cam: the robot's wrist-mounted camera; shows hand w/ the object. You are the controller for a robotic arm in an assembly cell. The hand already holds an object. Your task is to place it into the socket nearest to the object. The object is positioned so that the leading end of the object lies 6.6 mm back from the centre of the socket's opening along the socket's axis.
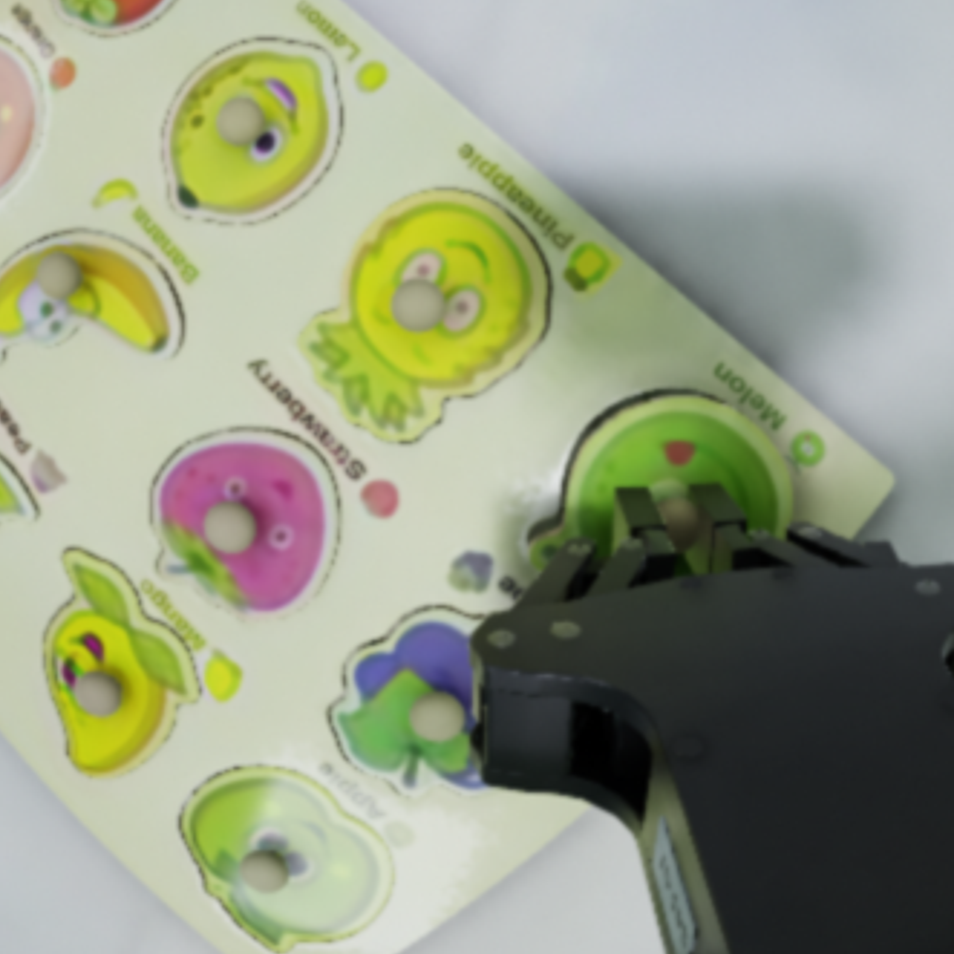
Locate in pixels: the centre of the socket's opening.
(658, 520)
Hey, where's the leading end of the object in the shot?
(660, 528)
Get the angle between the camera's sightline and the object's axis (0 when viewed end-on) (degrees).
21°
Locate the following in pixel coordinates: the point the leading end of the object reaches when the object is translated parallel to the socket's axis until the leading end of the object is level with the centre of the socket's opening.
(658, 524)
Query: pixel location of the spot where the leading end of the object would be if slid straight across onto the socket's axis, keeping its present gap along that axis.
(661, 525)
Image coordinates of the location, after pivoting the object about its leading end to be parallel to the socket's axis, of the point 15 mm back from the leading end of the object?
(668, 539)
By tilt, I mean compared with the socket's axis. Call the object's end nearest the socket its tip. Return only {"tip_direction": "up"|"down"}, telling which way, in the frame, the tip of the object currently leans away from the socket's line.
{"tip_direction": "up"}
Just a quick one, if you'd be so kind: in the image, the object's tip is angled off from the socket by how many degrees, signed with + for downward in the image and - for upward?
-8°
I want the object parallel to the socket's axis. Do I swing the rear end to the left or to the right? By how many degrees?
left, 6°
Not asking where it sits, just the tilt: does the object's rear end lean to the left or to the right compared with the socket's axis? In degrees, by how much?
right, 6°
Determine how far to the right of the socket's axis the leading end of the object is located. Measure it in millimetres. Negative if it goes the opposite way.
0.0
